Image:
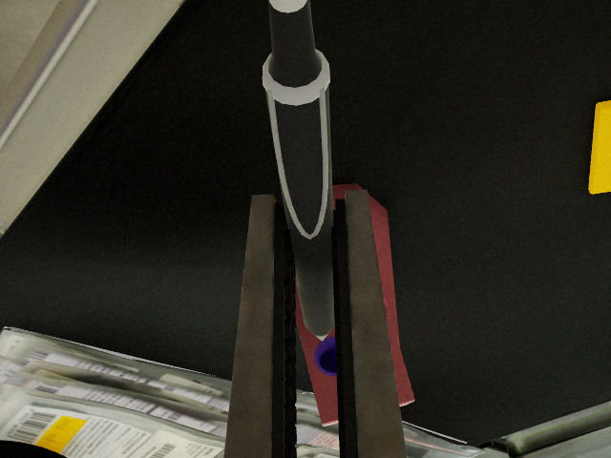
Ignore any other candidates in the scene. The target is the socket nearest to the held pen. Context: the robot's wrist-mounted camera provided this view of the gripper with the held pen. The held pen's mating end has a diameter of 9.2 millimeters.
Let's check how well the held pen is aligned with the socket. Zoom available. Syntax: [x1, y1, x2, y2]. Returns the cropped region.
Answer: [270, 280, 380, 390]
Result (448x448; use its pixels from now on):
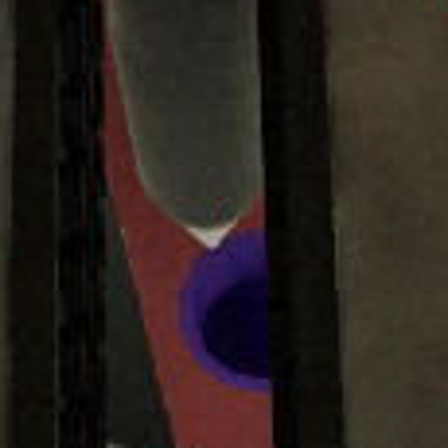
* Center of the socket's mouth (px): (259, 310)
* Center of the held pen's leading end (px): (211, 243)
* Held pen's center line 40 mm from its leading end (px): (192, 59)
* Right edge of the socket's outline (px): (327, 309)
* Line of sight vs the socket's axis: 6.3°
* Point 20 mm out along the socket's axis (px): (257, 278)
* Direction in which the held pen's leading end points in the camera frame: [0.05, 0.43, 0.90]
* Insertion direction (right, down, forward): [0.05, 0.29, 0.96]
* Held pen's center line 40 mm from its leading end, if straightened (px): (196, 156)
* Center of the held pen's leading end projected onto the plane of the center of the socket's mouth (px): (214, 256)
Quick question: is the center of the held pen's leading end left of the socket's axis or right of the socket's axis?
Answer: Left
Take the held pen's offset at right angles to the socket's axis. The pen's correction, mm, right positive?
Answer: 3.5 mm
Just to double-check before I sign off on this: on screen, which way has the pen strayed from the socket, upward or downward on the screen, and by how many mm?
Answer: Upward, 4.2 mm
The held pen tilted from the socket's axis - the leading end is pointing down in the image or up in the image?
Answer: Down
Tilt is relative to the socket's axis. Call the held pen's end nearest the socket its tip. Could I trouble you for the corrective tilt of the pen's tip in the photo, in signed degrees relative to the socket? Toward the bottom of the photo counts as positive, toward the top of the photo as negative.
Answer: -8.9°
